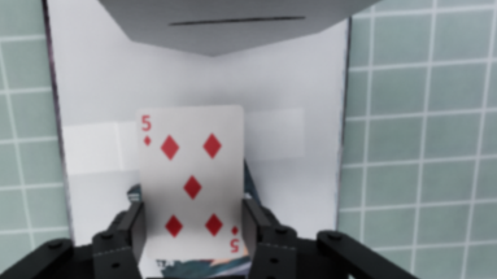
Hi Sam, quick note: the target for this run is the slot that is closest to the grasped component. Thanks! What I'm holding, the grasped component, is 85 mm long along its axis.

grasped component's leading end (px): (189, 106)
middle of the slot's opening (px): (237, 20)
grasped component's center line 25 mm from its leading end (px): (191, 154)
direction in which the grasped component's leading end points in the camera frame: [-0.03, -0.98, -0.18]
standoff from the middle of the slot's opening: 34.6 mm
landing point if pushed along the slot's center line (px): (186, 34)
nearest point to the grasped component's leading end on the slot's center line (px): (238, 104)

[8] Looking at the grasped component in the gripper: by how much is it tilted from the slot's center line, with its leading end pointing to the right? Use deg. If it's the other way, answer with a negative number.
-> 1

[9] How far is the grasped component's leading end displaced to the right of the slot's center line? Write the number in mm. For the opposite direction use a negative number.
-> -23.1

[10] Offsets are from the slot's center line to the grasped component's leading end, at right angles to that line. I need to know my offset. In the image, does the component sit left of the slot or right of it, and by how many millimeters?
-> Left of it, 23.1 mm

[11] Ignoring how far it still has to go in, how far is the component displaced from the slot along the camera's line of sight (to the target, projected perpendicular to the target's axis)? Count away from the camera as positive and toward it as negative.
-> +17.0 mm
